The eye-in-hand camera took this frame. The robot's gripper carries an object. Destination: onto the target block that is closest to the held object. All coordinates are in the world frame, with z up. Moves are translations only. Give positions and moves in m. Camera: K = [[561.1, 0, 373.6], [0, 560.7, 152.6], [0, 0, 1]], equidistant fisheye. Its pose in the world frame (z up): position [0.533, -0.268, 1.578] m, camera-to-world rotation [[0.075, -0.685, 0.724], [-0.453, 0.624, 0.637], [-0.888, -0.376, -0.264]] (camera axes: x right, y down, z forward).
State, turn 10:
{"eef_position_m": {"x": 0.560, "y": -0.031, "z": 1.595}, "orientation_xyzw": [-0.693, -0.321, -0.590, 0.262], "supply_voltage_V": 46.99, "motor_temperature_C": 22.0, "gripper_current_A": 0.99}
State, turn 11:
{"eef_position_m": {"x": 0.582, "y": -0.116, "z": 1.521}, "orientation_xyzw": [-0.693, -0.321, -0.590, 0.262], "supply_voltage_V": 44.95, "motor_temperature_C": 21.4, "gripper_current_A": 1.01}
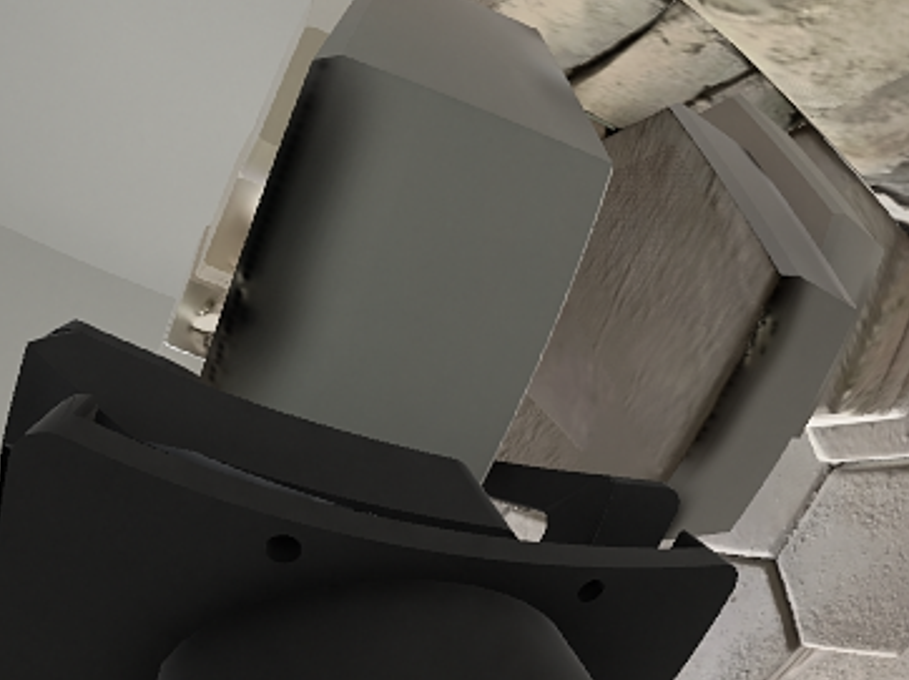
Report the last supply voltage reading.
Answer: 44.95 V
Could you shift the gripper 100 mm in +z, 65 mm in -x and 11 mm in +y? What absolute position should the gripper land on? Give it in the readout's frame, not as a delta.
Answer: {"x": 0.517, "y": -0.105, "z": 1.621}
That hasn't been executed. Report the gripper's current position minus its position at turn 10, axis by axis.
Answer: {"x": 0.022, "y": -0.085, "z": -0.074}
